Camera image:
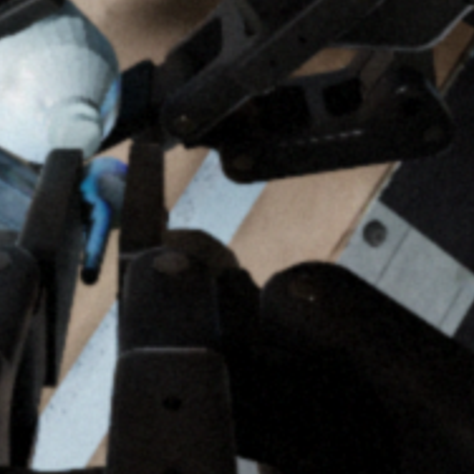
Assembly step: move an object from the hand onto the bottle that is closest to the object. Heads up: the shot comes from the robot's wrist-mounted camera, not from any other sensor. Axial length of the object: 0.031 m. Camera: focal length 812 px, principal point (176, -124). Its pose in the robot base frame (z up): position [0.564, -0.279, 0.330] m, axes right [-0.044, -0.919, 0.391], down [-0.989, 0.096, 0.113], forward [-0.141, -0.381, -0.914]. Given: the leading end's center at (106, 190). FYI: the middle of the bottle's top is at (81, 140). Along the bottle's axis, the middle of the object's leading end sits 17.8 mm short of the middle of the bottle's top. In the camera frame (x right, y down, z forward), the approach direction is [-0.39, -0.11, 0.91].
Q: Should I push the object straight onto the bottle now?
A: Not yet. Swing the object's rear end 23° right and 5° toward the bottom of the picture, pivoting on its leading end. Shift the object 2.4 mm toward the top of the picture. Then push it straight on.
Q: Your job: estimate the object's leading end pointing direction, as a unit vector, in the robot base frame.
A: [-0.11, -0.39, -0.91]
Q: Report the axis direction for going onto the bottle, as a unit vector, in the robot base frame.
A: [0.00, 0.00, -1.00]
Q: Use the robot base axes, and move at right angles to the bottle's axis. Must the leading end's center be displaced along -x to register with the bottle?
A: No
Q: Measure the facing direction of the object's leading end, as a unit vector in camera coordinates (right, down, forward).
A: [0.01, -0.03, 1.00]
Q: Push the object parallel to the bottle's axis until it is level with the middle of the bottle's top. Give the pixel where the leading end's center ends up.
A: (80, 151)
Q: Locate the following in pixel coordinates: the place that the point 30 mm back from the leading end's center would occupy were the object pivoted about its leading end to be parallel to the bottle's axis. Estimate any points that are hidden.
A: (164, 276)
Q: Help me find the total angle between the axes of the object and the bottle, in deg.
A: 24°
